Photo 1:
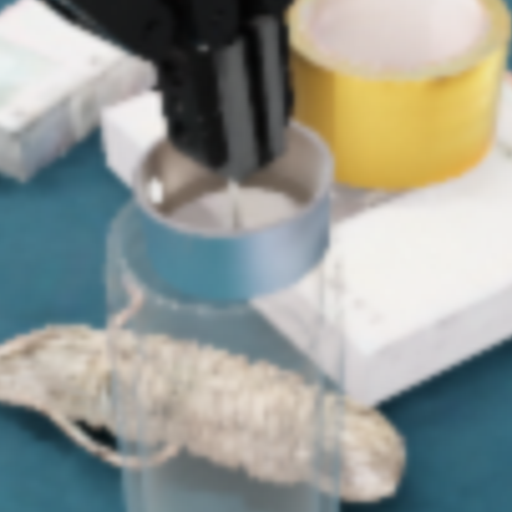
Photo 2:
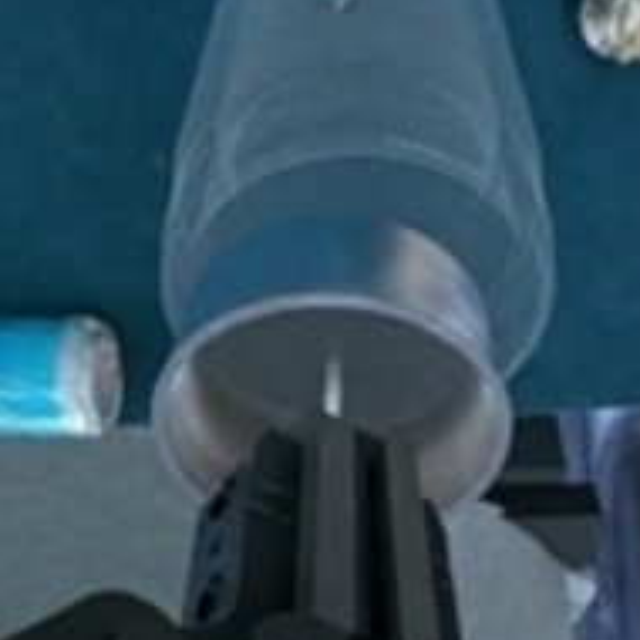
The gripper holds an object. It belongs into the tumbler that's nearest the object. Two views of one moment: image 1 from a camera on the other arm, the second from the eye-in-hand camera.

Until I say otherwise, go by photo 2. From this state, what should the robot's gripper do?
Tilt the object's rear end 3° farther from the camera, pivoting on its leading end. Shift the object 0.4 cm right and 0.5 cm closer to the camera. Then push it straight in.
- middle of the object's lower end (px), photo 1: (238, 240)
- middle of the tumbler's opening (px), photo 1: (223, 237)
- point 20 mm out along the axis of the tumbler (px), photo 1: (221, 174)
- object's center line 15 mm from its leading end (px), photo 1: (234, 192)
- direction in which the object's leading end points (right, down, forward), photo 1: [0.07, 0.68, 0.73]
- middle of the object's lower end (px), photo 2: (334, 339)
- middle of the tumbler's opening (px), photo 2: (358, 304)
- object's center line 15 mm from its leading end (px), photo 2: (332, 405)
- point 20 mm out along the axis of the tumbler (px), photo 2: (358, 395)
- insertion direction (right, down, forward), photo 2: [-0.01, -0.46, 0.89]
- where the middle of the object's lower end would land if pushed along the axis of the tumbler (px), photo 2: (335, 328)
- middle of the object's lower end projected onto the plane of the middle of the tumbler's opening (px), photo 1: (239, 248)
